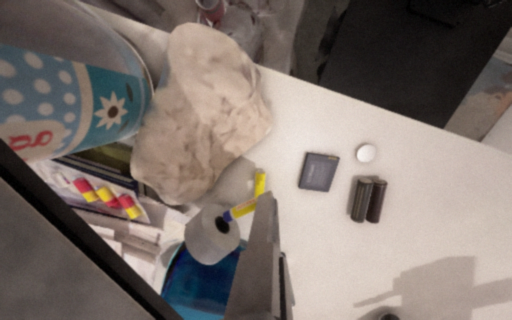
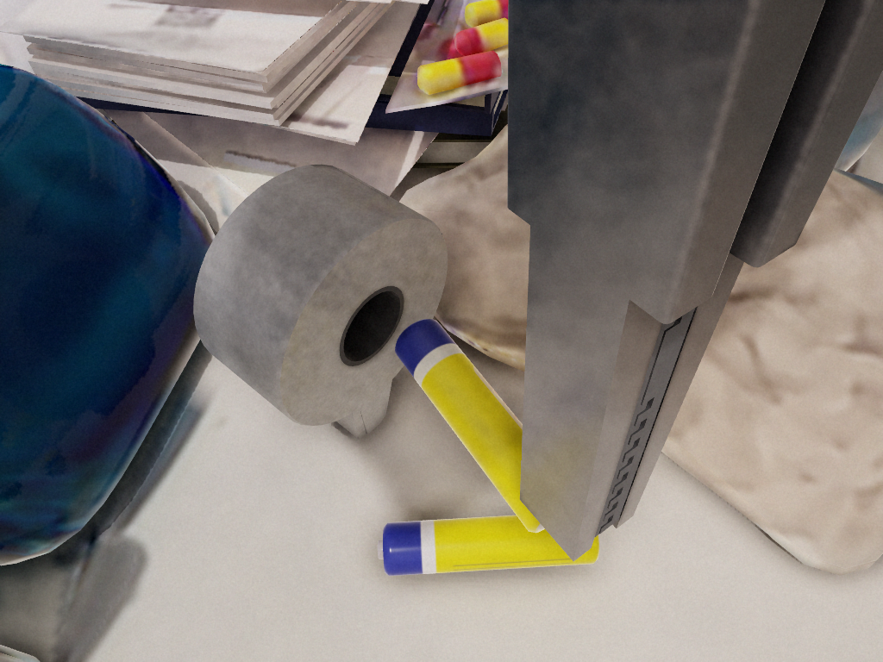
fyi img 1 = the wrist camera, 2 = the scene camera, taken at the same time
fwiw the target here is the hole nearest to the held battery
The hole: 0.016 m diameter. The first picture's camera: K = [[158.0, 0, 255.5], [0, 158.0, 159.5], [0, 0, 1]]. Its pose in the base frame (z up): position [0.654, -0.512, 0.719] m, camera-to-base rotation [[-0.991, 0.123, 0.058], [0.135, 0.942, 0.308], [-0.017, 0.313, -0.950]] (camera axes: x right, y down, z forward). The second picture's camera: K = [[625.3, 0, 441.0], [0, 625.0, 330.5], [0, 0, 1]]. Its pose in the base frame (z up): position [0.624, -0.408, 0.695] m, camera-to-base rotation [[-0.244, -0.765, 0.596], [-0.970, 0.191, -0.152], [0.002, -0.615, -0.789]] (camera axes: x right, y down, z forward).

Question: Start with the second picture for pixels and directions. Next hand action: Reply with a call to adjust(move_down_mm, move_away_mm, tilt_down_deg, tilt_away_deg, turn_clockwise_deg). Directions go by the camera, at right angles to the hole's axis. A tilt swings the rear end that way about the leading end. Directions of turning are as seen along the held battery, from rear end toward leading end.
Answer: adjust(3.6, -1.9, -15, 6, 0)
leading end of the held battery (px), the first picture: [224, 218]
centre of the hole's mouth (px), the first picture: [222, 224]
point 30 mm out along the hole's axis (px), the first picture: [245, 205]
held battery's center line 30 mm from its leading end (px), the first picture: [252, 204]
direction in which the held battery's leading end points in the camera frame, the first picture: [-0.89, 0.44, 0.13]
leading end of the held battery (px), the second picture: [411, 331]
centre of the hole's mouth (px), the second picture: [373, 326]
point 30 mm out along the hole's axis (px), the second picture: [495, 411]
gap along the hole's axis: 6.7 mm
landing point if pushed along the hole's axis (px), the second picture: [386, 314]
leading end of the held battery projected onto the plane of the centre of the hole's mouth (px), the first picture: [219, 222]
